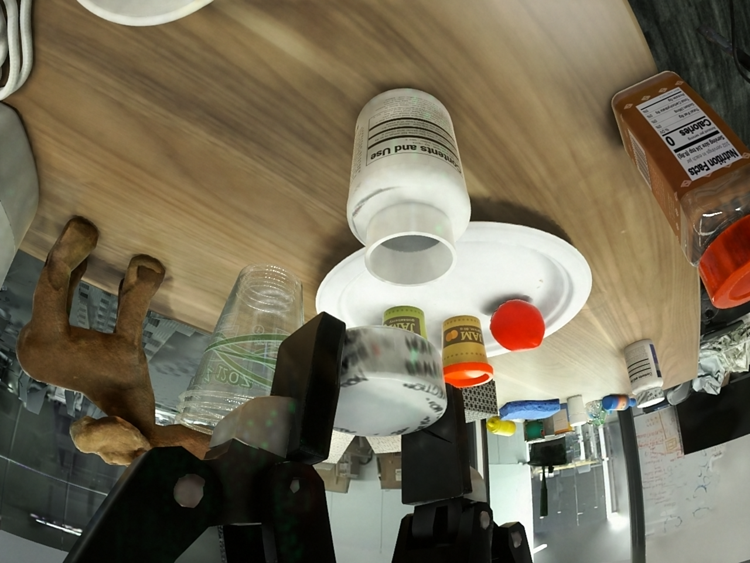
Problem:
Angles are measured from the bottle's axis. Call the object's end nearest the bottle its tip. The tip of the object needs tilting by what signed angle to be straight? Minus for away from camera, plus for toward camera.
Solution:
+13°
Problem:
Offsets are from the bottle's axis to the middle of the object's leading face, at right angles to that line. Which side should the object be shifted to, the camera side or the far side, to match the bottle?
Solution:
The camera side, 3.2 mm.
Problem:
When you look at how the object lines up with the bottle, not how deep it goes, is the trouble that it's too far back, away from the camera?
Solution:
Yes
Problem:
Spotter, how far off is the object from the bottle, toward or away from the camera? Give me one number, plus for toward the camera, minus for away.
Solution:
-3.2 mm
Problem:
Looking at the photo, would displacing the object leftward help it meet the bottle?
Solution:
No
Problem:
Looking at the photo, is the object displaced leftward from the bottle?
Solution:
Yes
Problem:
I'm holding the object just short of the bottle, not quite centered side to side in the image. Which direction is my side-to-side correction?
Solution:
Rightward.
